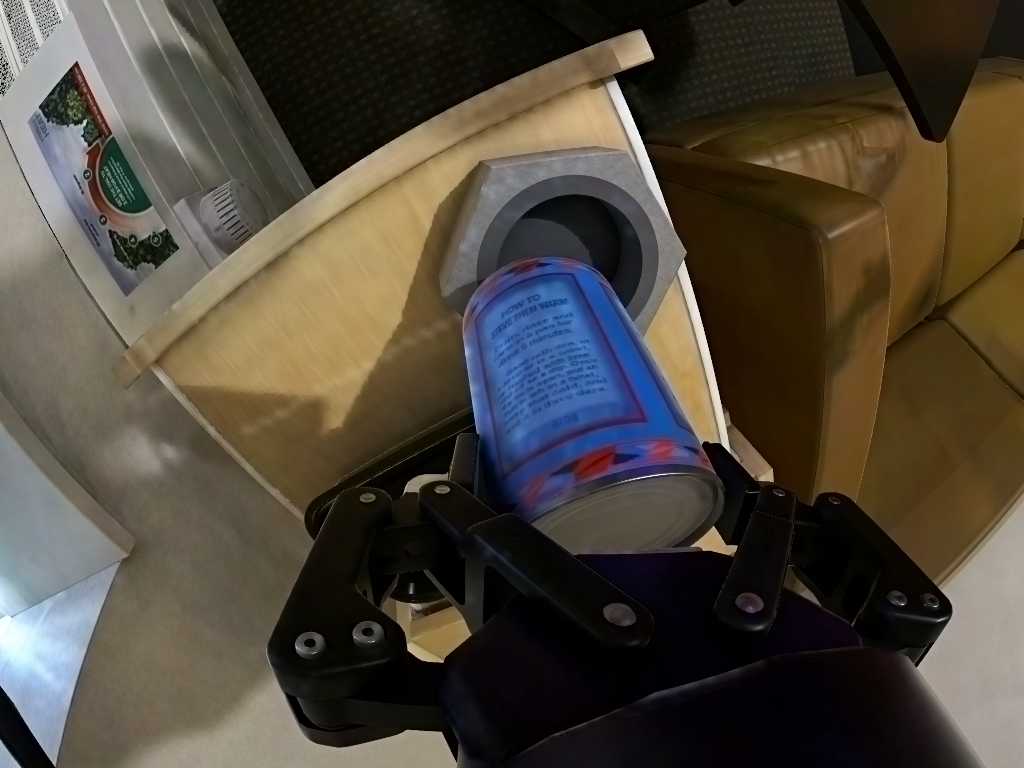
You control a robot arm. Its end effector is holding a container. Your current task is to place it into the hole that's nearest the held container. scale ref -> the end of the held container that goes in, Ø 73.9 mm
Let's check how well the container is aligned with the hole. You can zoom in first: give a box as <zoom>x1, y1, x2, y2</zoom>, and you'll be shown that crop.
<zoom>230, 30, 860, 660</zoom>
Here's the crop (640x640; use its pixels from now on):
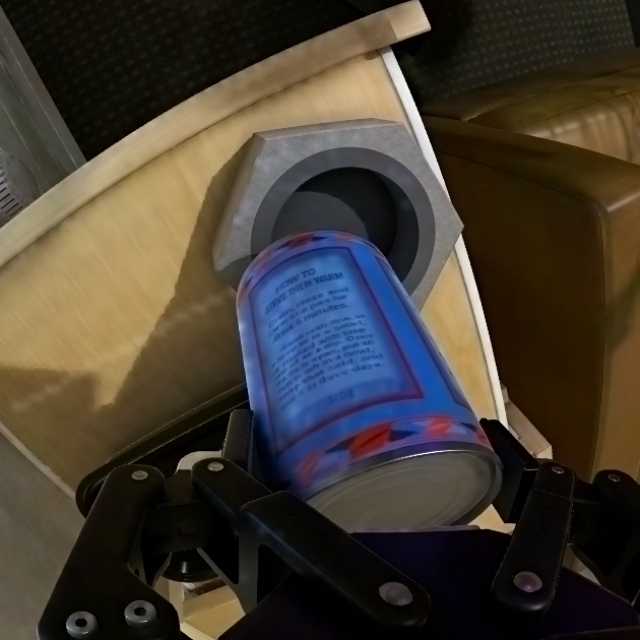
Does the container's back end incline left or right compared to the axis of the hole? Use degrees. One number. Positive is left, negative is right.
0.8
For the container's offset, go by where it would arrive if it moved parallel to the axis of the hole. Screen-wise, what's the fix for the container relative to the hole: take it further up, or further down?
Take it further up on the screen.
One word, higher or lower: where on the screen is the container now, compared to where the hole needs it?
lower
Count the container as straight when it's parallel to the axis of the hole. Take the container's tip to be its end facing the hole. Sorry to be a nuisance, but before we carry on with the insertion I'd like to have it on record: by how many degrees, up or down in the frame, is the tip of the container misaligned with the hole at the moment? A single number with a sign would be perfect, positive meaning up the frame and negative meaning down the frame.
+12.7°
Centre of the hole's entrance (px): [348, 244]
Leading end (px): [315, 297]
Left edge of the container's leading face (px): [235, 303]
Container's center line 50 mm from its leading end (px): [343, 375]
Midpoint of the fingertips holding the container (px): [363, 425]
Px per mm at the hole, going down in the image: 1.9
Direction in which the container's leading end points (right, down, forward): [-0.17, -0.69, 0.70]
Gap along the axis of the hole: 24.8 mm
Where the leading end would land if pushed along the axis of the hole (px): [304, 278]
